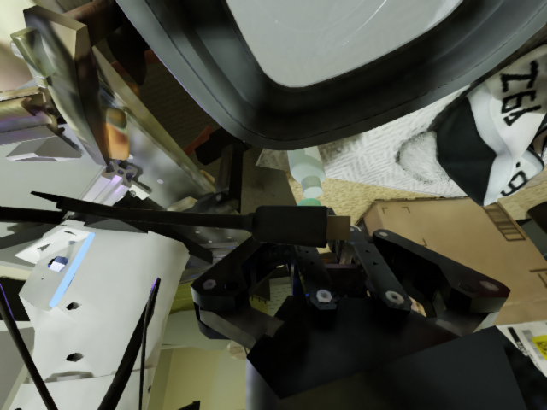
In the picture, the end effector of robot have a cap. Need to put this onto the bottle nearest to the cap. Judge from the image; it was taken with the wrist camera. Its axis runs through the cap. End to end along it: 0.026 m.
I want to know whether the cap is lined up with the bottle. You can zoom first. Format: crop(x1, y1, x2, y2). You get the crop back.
crop(260, 140, 360, 240)
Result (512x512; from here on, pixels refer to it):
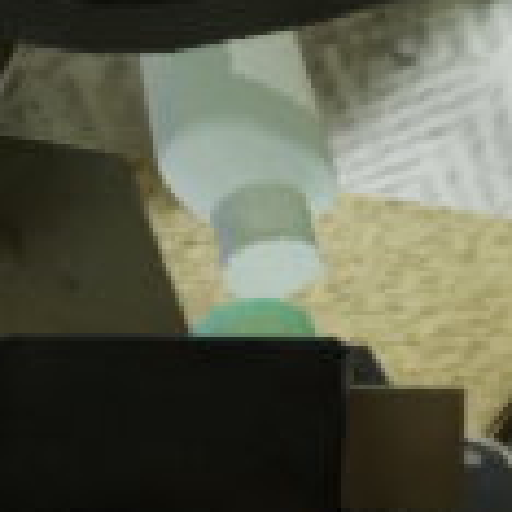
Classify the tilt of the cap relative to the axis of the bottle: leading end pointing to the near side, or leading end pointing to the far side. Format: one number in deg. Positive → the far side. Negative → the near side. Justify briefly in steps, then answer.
Leading end at (250, 344)
10 mm back along its center line: (258, 384)
If it were straight, that would be at (260, 392)
The difference has a component of 7.1 px to the near side
At about 2.88 px/mm, that's 7.1 / 2.88 = 2.5 mm
Its rear end leans asin(2.5 / 10) = 14° that way, so its leading end points to the far side
Answer: +14
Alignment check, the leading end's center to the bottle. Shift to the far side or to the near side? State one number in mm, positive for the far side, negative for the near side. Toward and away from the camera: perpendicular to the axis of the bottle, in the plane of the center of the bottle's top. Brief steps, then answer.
Leading end at (250, 344), bottle at (271, 270)
Gap along the axis ≈ 10.6 mm
Pushed straight on, it lands at (240, 295)
Its miss has a component of 18.0 px to the far side
Scale that way ≈ 3.19 px/mm
Offset = 18.0 / 3.19 = 5.6 mm
Answer: -5.6
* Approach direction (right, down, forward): [-0.07, -0.83, 0.56]
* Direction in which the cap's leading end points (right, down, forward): [0.00, -0.67, 0.74]
